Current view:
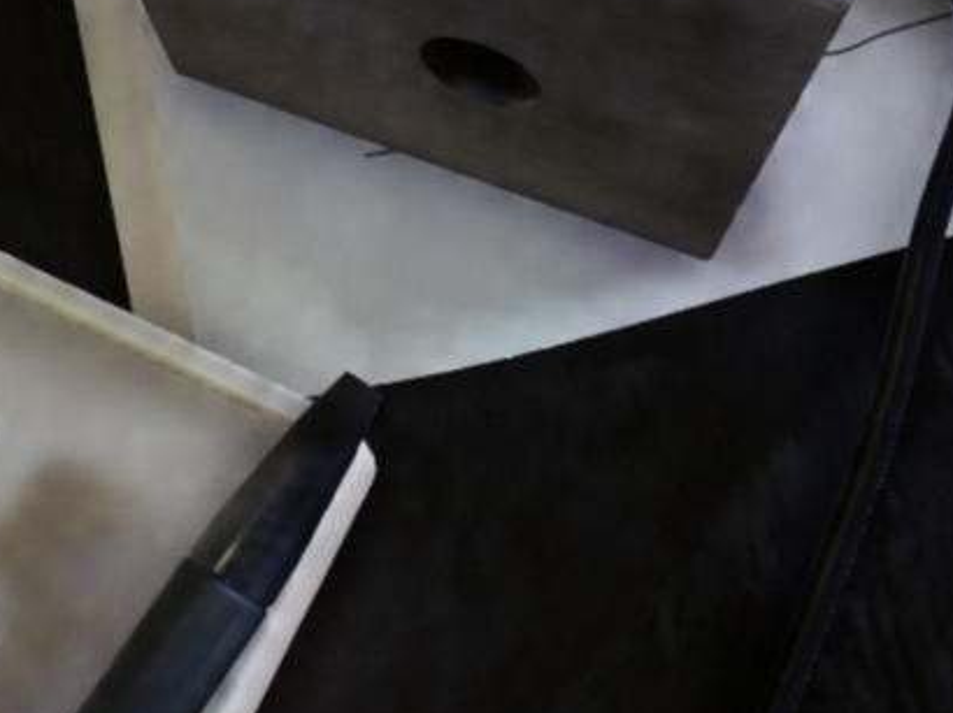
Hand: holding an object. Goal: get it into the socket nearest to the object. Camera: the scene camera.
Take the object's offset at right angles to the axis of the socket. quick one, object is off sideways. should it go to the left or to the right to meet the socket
to the left

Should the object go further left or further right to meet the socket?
left

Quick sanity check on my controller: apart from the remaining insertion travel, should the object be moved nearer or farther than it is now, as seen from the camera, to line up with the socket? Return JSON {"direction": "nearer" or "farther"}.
{"direction": "nearer"}

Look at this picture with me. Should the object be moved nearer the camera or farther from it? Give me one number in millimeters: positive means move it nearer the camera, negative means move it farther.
+1.3 mm

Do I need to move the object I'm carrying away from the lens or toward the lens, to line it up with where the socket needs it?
I need to move it toward the lens.

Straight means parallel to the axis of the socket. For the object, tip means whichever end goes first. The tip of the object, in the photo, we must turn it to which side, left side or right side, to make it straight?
left

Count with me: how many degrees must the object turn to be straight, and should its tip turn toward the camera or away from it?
6 degrees, away from the camera.
